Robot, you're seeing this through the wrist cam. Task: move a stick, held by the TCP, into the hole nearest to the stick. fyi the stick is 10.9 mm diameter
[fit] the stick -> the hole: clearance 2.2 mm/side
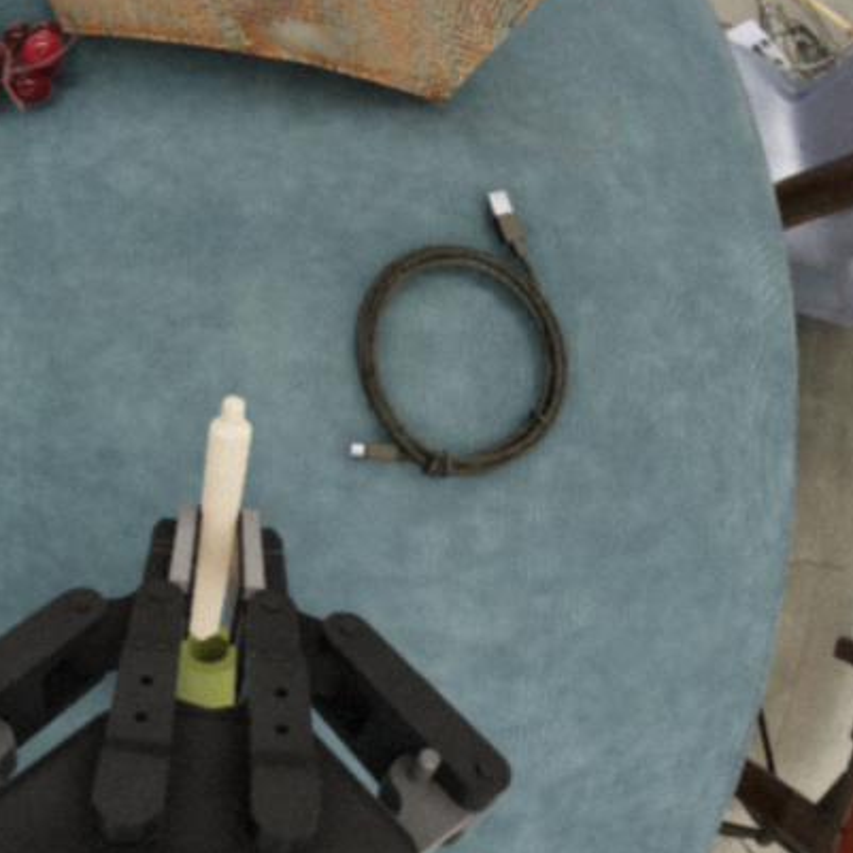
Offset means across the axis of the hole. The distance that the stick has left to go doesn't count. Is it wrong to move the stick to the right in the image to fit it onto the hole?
No

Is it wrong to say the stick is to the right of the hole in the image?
Yes

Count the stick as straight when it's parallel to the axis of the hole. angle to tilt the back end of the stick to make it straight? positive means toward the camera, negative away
-7°

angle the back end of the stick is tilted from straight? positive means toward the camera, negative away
+7°

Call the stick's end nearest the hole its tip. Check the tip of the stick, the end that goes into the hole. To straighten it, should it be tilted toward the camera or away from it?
Toward the camera

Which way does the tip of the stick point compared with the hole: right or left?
Left

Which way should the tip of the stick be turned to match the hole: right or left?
Right

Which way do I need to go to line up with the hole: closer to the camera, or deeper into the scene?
Deeper into the scene.

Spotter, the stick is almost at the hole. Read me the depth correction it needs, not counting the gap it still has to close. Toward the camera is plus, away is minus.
-3 mm

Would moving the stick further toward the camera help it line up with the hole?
No
